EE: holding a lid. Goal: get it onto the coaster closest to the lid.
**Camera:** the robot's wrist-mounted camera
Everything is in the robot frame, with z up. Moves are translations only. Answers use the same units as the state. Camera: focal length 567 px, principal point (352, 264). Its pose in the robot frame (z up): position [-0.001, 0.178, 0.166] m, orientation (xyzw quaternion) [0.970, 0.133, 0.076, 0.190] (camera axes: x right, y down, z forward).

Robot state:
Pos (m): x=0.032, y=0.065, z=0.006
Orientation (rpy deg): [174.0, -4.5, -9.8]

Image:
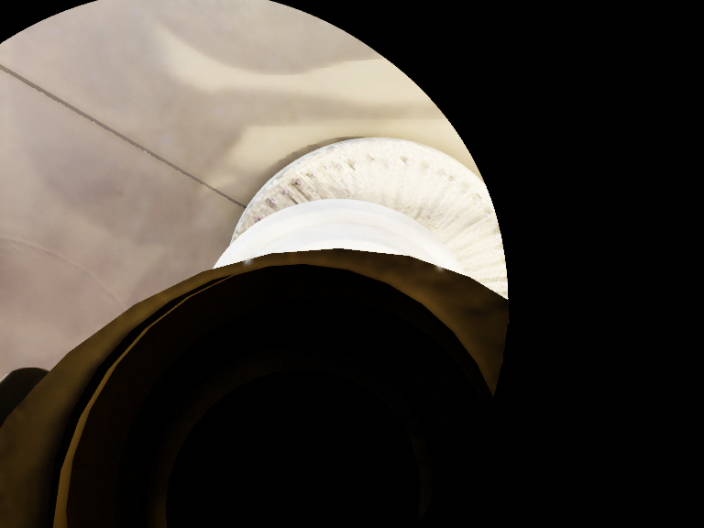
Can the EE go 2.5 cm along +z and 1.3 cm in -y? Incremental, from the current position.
x=0.000, y=-0.013, z=0.025
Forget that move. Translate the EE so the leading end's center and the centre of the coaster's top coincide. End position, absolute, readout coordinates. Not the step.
x=0.044, y=0.075, z=-0.017
